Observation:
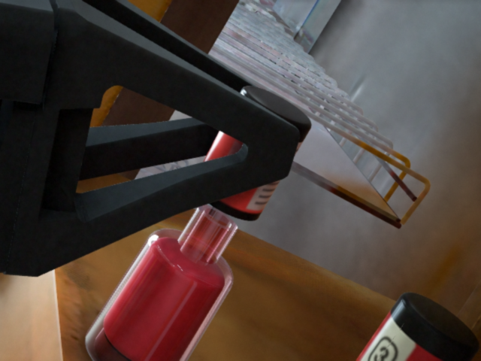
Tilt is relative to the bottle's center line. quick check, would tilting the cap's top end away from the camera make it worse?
no
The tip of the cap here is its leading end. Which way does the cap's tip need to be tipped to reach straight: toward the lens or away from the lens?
Toward the lens, by 3°.
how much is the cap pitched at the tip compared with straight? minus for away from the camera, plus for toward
-3°
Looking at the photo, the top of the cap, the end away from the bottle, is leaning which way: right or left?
left
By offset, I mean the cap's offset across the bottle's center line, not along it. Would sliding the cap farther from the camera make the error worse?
Yes
